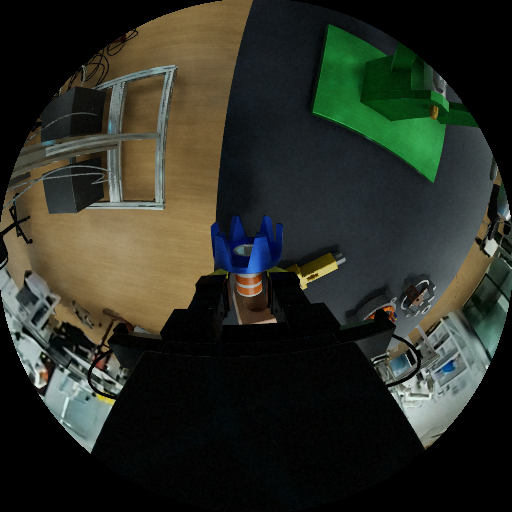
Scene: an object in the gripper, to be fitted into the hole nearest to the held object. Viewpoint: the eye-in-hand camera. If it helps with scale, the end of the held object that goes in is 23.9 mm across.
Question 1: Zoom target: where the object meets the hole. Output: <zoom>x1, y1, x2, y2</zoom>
<zoom>160, 170, 330, 340</zoom>
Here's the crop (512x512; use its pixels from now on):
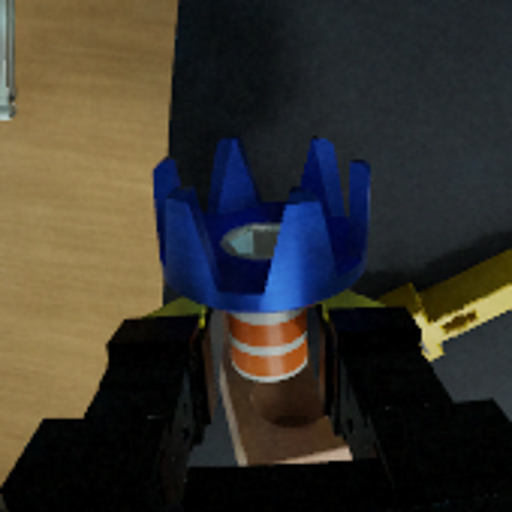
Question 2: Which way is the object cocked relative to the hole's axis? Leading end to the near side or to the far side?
near side
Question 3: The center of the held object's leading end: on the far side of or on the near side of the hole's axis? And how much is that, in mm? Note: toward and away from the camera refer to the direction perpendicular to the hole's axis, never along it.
1.9 mm to the near side
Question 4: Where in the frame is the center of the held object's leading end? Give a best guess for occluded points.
(269, 357)
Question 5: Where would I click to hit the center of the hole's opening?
(292, 396)
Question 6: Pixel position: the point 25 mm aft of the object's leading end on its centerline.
(265, 289)
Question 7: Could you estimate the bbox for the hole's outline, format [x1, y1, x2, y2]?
[251, 367, 332, 427]
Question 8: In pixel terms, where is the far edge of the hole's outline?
(290, 367)
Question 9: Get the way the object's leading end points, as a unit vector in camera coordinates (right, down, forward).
[0.02, 0.89, 0.46]
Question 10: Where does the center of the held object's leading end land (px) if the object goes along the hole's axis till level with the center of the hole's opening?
(271, 400)
